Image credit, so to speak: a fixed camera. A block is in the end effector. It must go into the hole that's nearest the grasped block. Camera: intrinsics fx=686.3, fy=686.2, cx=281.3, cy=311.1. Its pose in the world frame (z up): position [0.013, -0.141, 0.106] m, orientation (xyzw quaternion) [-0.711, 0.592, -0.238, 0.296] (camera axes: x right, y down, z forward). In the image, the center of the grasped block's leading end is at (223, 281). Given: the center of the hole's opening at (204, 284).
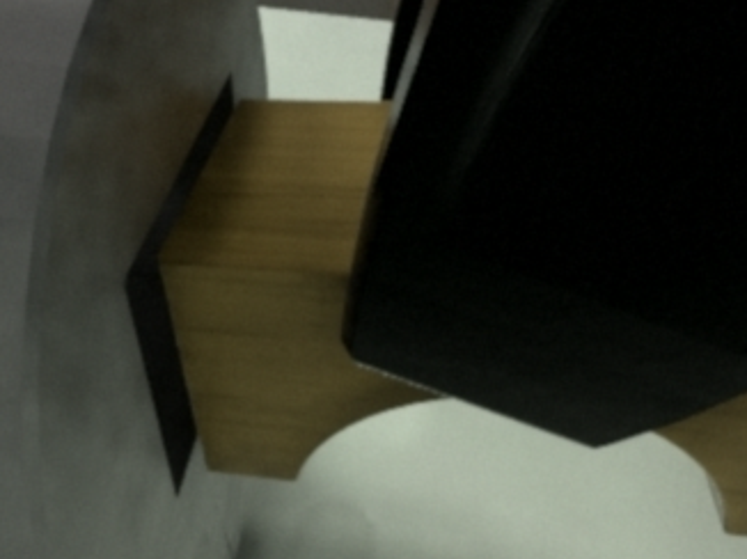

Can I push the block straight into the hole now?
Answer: No. Swing the block's back end 3° toward the bottom of the picture and 2° away from the viewer, pivoting on its leading end. Twist it 4° anticlockwise, as seen from its back end. Shift the block 2.8 mm toward the viewer. Then guide it straight in.
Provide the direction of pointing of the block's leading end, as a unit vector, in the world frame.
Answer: [-0.01, 1.00, -0.06]
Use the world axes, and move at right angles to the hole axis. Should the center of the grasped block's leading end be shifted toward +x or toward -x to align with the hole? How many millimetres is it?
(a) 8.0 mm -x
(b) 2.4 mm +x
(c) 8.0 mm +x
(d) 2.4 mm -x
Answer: d
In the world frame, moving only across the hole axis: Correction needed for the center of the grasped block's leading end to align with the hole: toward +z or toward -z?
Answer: +z
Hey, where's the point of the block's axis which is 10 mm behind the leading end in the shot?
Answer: (318, 287)
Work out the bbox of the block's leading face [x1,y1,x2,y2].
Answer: [155, 96, 262, 473]
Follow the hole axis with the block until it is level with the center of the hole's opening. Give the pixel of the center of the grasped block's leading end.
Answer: (211, 279)
